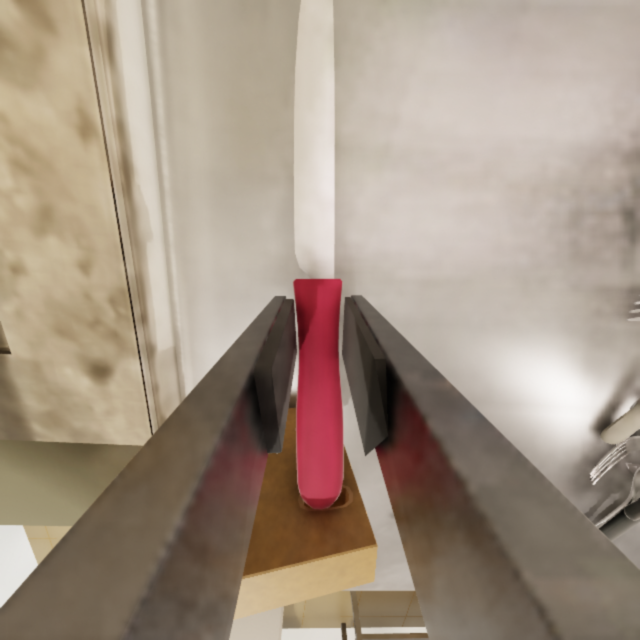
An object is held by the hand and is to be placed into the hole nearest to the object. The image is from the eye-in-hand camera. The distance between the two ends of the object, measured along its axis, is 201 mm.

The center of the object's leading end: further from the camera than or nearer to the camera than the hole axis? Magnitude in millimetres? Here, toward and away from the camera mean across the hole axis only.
Nearer, 4 mm

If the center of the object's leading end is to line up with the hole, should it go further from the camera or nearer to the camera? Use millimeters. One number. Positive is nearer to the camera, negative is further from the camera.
-4

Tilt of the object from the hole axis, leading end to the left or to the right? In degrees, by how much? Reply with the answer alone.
0°

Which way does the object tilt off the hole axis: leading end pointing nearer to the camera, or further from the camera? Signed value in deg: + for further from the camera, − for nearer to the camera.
-4

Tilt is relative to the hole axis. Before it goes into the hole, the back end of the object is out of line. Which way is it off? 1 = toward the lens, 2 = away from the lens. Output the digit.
2
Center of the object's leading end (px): (320, 504)
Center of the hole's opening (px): (325, 496)
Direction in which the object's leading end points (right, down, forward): [0.01, 0.98, 0.18]
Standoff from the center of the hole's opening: 1 mm
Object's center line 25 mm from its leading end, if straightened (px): (320, 460)
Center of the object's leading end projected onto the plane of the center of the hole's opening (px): (320, 505)
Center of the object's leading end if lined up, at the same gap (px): (325, 495)
